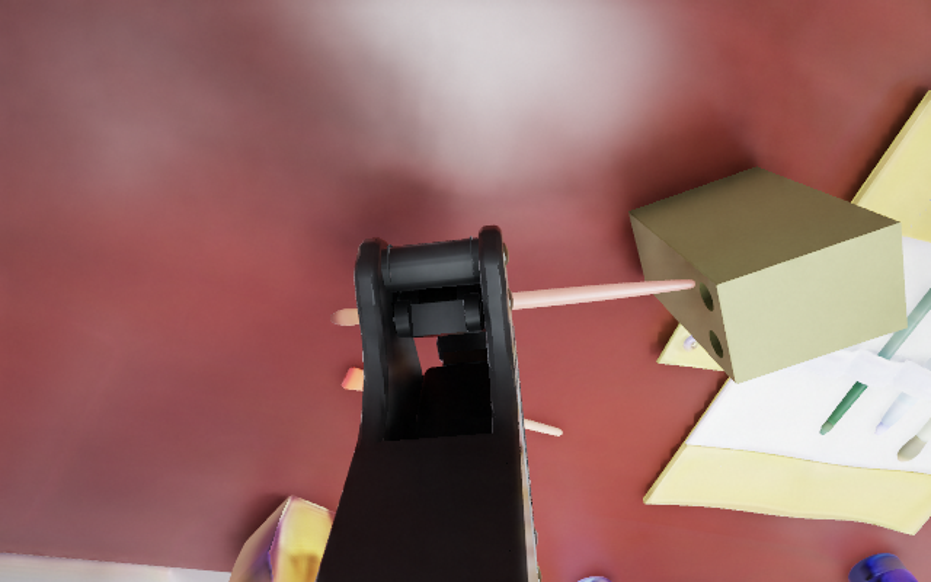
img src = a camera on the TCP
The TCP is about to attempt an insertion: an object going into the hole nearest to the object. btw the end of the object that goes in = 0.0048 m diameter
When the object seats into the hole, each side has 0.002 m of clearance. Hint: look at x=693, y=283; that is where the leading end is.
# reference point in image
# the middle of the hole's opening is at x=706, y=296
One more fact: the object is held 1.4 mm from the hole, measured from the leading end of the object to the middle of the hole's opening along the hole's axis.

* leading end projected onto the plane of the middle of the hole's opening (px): x=698, y=281
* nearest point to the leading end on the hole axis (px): x=701, y=298

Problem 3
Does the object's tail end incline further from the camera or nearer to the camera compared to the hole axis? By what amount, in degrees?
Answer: further, 0.2°
